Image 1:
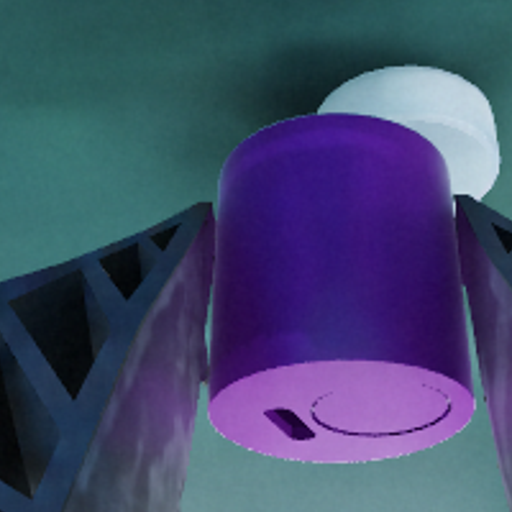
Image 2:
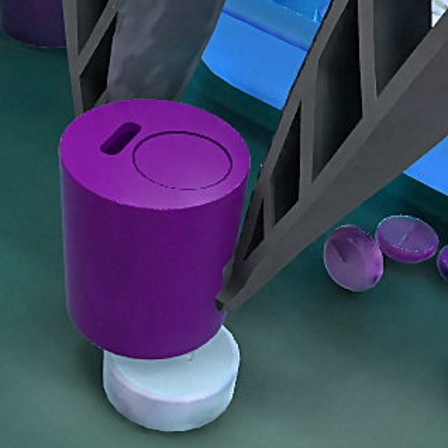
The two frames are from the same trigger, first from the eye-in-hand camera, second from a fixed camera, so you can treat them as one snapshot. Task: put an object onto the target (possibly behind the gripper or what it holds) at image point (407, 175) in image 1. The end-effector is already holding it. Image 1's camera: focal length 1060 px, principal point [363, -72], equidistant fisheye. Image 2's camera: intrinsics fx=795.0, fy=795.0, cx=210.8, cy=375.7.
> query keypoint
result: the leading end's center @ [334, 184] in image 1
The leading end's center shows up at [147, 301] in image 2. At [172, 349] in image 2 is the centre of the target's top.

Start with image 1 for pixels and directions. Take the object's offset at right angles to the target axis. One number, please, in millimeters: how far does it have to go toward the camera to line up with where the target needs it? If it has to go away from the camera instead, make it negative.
-3.0 mm

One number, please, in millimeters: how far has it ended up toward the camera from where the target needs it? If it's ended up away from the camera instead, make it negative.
+3.0 mm

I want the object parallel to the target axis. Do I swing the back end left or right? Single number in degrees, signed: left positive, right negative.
0

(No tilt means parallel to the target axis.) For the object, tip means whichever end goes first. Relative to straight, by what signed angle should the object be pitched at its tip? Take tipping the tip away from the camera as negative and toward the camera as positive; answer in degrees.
-2°

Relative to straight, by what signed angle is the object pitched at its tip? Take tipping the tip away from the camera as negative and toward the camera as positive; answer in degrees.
+2°
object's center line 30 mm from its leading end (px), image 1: [341, 417]
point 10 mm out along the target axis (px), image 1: [412, 242]
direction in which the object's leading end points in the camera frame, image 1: [-0.04, -0.65, 0.76]
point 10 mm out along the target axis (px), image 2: [177, 306]
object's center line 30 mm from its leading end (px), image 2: [155, 150]
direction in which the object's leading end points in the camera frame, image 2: [-0.10, 0.65, 0.75]
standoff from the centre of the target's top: 3.1 mm
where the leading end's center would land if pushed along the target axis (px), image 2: [146, 314]
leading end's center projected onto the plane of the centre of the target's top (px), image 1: [334, 163]

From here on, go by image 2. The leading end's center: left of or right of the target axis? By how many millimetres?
left, 5.0 mm

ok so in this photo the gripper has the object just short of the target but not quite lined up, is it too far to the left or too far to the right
too far to the left
